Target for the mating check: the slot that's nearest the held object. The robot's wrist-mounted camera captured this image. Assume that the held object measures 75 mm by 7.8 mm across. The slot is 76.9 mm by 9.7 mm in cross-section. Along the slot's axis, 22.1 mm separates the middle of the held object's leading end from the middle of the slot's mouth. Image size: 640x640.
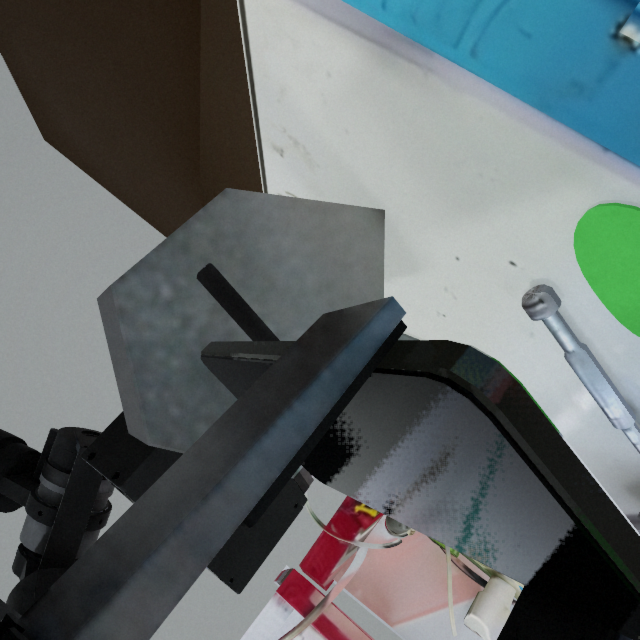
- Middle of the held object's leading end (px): (263, 413)
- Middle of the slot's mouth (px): (260, 334)
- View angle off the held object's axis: 20 degrees
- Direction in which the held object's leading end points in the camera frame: [-0.42, 0.03, 0.91]
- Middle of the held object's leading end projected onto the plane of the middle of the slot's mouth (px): (245, 409)
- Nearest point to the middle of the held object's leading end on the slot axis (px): (279, 331)
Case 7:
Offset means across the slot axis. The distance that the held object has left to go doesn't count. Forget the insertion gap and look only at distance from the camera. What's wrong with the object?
Too close to the camera.
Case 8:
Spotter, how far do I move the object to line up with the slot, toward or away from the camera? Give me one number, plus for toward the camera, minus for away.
-6.3 mm
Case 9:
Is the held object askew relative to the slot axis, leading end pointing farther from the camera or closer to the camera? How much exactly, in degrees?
Farther, 1 degree
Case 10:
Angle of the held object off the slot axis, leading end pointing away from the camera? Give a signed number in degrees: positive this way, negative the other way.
1
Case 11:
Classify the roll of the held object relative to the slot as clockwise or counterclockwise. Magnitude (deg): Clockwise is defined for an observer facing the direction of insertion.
Counterclockwise, 1 degree
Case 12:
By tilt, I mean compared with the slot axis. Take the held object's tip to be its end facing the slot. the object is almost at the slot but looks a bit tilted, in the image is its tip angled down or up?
its tip is angled up.
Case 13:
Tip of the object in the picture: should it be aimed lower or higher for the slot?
lower
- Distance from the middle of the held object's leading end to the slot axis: 34.0 mm
